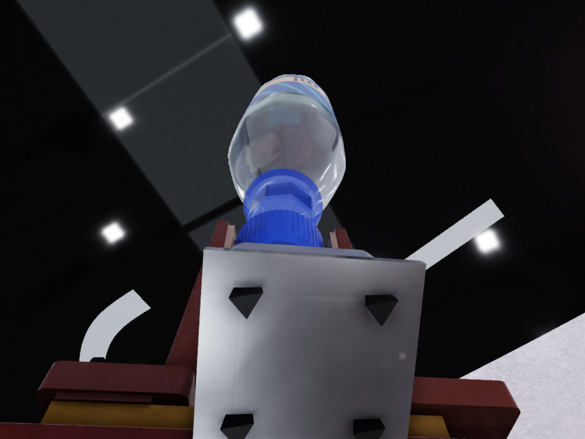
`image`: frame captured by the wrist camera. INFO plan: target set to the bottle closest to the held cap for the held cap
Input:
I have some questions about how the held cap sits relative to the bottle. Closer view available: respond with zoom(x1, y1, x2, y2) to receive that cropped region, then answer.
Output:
zoom(210, 170, 360, 320)
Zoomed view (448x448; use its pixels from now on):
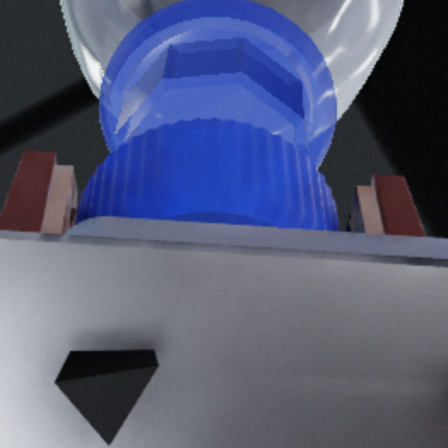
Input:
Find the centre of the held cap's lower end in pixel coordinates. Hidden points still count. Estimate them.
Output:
(207, 230)
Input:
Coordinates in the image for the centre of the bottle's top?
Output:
(213, 162)
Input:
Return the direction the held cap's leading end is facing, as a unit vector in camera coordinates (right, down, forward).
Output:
[-0.03, -0.52, 0.85]
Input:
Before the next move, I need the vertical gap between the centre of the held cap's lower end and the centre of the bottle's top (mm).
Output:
12.0 mm
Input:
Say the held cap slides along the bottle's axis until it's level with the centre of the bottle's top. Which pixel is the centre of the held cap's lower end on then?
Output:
(211, 184)
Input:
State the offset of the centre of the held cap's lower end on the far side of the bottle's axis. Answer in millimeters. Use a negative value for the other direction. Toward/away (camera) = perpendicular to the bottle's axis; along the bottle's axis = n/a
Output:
3.0
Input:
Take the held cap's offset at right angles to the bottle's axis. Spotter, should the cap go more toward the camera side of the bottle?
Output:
Yes
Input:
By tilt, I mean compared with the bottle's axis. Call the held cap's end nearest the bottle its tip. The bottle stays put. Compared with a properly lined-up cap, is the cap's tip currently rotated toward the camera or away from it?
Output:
The tip is rotated 7° toward the camera.
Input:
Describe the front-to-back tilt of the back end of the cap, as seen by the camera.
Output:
Leaning away from the camera
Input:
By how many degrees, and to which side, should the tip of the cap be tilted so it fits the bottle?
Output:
3° to the right
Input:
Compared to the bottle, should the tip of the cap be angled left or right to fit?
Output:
Right.
